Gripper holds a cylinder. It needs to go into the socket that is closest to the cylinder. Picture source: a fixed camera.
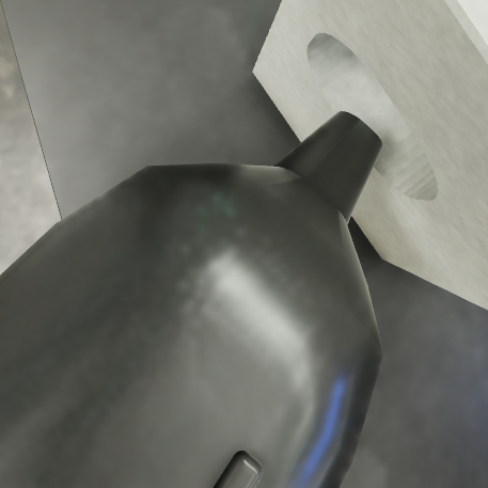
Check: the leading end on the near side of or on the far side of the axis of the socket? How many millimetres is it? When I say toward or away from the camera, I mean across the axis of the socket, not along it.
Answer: 0 mm

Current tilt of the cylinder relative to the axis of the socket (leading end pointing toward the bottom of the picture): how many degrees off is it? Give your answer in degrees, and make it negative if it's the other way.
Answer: -15

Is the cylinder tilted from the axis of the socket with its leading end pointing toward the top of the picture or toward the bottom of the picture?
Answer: Up

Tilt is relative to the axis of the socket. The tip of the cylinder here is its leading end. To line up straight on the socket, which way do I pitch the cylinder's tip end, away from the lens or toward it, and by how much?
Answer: Toward the lens, 12°

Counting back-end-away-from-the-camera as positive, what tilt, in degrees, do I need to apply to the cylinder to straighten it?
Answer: 12 degrees

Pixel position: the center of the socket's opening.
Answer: [366, 120]

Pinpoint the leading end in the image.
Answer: [356, 132]

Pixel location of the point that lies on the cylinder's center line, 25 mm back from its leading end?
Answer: [258, 261]

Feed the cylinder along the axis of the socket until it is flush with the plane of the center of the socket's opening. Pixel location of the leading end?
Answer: [369, 123]
